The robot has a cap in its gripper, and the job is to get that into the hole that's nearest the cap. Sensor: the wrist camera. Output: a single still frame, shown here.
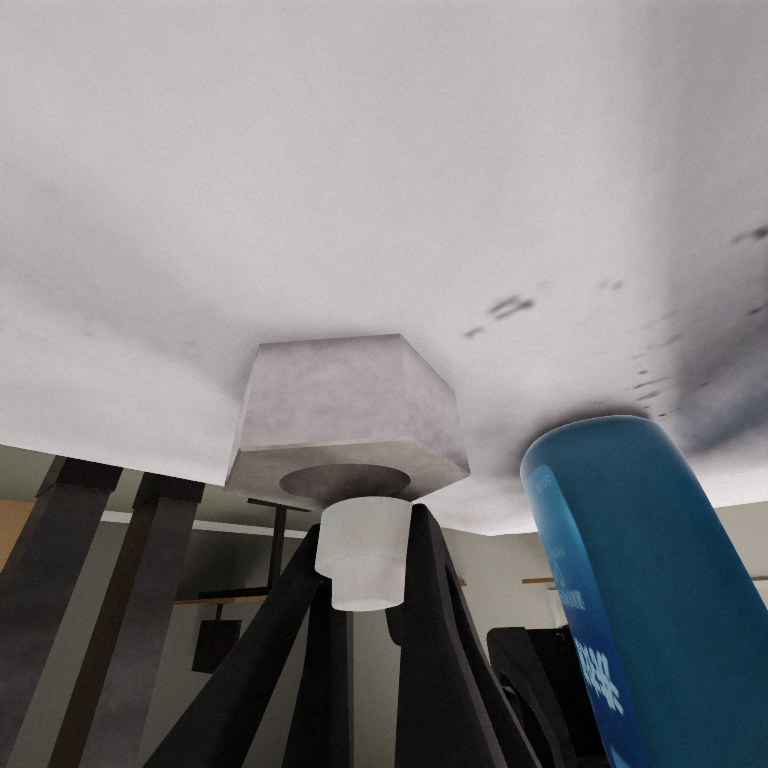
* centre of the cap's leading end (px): (373, 518)
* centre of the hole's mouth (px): (346, 484)
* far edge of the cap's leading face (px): (372, 535)
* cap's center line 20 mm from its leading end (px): (373, 594)
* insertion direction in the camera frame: [-0.05, -0.85, 0.53]
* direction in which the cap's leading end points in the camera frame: [-0.02, -0.73, 0.68]
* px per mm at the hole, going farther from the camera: 1.1
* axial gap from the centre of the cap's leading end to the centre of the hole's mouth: 5 mm
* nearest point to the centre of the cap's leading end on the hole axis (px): (346, 503)
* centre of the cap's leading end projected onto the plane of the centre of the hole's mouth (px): (373, 502)
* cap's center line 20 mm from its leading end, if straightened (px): (376, 595)

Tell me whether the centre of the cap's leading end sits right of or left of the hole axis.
right

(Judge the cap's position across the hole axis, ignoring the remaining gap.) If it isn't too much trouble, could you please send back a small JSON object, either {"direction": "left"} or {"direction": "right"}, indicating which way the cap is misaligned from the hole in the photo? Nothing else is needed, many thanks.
{"direction": "right"}

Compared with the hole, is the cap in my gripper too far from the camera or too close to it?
It's too far from the camera.

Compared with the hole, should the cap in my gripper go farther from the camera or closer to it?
It should go closer to the camera.

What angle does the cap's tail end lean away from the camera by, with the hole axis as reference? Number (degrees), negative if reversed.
-10

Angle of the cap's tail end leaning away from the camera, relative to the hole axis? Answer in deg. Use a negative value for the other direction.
-10

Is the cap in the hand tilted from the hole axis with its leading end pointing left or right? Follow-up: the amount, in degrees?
right, 2°

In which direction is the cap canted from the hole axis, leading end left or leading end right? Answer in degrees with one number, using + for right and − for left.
+2
